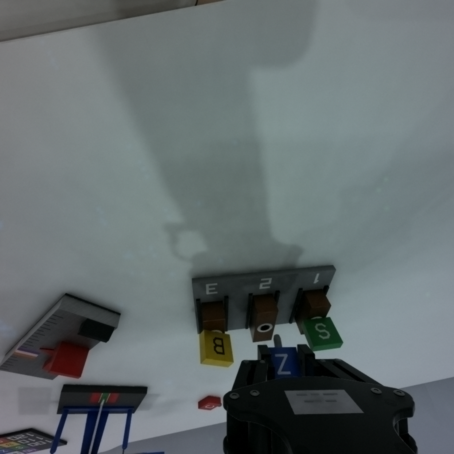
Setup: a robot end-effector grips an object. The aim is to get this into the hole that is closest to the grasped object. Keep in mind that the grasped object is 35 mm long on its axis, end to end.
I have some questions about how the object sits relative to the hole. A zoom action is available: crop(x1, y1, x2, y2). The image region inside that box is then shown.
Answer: crop(210, 290, 310, 390)
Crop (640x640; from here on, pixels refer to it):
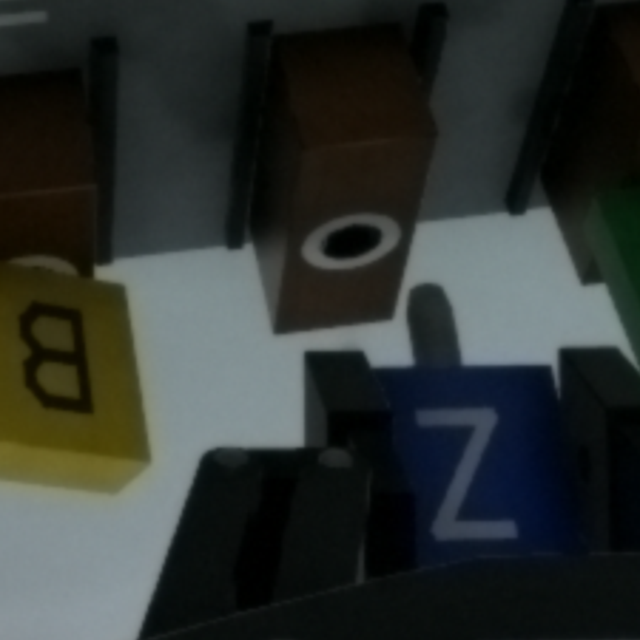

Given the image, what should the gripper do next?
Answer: Swing the object's back end 8° right and 4° toward the camera, pivoting on its leading end. Move the object 7.8 mm left and 7.3 mm away from the camera. Then guide it straight in.

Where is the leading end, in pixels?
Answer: (425, 289)

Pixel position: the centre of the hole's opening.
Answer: (351, 241)

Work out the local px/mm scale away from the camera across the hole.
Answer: 3.7

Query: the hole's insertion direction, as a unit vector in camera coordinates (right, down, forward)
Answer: [-0.13, -0.60, 0.79]

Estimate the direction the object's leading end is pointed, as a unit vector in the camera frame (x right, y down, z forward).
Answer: [-0.02, -0.69, 0.72]

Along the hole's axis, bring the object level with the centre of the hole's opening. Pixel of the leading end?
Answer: (398, 200)

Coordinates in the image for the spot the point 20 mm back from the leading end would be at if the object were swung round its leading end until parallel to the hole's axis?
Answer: (475, 448)
